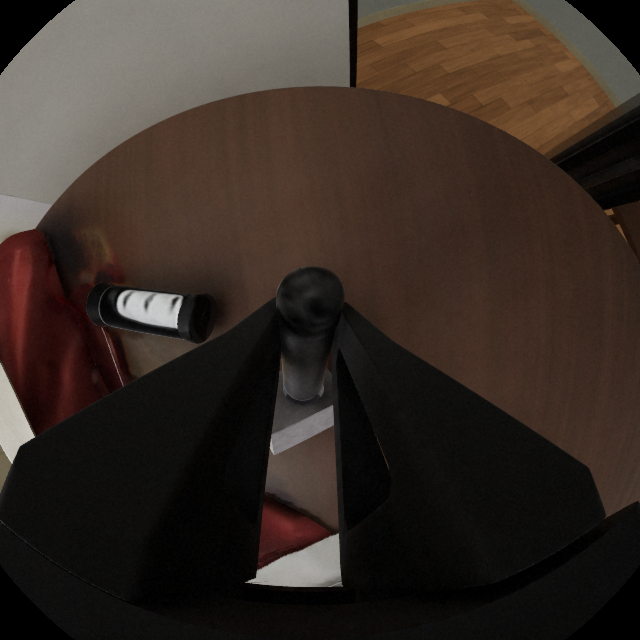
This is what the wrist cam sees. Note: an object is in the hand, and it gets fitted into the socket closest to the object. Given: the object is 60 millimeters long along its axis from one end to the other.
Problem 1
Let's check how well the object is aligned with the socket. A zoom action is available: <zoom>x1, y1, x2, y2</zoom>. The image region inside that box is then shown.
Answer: <zoom>150, 220, 360, 430</zoom>
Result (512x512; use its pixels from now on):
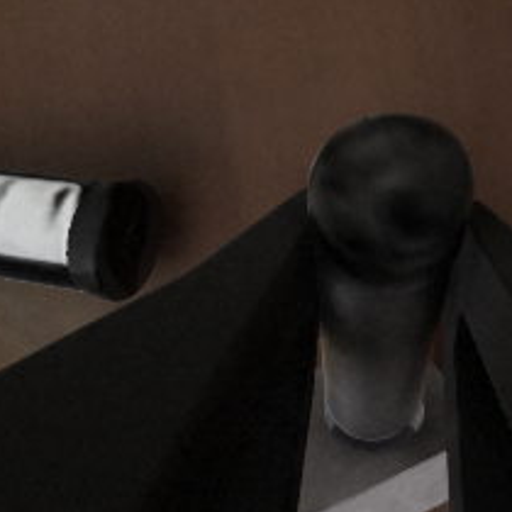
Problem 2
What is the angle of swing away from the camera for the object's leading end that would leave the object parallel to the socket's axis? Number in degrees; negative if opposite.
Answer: -12.7
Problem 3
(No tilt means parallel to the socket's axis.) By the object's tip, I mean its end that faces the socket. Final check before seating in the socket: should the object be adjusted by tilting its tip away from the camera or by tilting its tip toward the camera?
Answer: It should be adjusted by tilting its tip 12.7° toward the camera.
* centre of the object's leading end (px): (371, 404)
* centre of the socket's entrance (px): (374, 409)
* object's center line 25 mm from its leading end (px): (375, 333)
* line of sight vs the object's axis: 23.9°
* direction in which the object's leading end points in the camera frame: [-0.08, 0.61, 0.79]
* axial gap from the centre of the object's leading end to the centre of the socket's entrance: 1.5 mm
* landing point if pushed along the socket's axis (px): (371, 409)
